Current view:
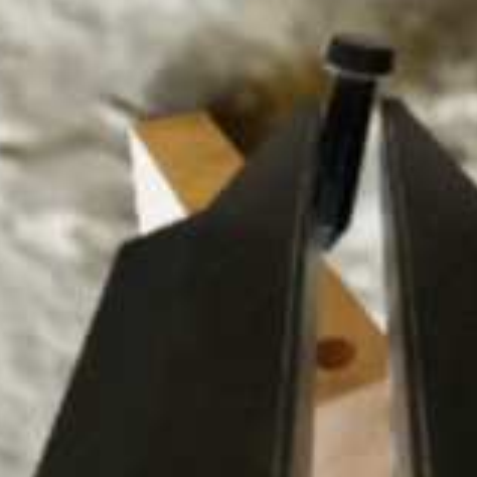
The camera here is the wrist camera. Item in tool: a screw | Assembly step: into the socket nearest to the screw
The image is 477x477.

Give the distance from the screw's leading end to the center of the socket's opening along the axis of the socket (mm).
16.8 mm
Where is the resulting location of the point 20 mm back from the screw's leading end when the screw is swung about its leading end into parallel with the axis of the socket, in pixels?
(318, 70)
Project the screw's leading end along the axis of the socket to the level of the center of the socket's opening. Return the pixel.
(326, 384)
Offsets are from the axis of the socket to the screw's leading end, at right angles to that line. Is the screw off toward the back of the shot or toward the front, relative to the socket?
Toward the front
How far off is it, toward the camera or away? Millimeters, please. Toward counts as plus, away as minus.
+4.7 mm
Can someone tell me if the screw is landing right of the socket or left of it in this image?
It's landing left of it.
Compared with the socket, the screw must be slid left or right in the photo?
Right
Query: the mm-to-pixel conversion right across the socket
9.0
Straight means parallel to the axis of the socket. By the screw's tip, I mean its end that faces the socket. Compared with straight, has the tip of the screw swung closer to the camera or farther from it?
closer
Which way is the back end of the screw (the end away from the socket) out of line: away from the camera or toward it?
Away from the camera
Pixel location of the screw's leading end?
(323, 250)
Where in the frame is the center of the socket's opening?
(332, 353)
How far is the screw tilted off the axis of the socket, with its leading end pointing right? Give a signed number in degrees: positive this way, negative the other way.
-12
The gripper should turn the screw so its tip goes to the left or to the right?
So the tip goes to the right.
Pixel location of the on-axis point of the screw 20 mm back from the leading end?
(359, 60)
